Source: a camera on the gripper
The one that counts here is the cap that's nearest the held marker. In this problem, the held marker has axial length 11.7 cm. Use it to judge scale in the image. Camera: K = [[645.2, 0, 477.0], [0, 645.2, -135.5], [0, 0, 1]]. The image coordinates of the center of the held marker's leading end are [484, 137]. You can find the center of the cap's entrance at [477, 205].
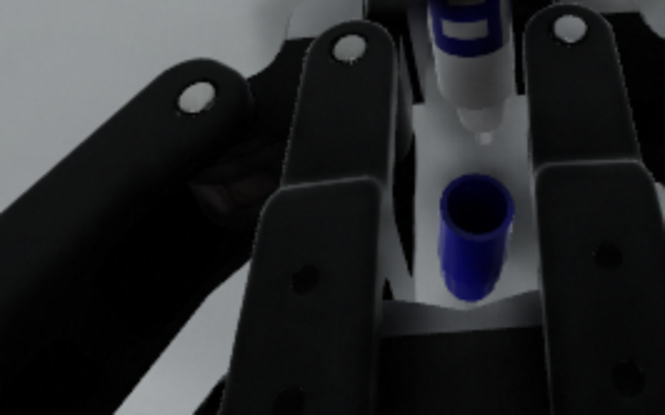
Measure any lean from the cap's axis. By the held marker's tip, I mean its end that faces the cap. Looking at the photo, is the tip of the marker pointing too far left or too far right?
It's pointing too far right.
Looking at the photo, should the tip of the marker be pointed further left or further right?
It should be pointed further left.
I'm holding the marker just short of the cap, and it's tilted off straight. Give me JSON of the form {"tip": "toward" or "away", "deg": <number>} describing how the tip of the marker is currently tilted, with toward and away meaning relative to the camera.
{"tip": "away", "deg": 3}
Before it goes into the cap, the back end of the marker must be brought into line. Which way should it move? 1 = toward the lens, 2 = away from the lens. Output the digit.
2
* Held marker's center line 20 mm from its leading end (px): [477, 72]
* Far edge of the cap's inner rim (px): [480, 179]
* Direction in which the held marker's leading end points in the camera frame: [0.08, 0.89, 0.45]
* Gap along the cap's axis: 24 mm
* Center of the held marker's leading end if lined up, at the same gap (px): [485, 136]
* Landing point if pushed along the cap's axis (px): [476, 206]
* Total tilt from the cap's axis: 9°
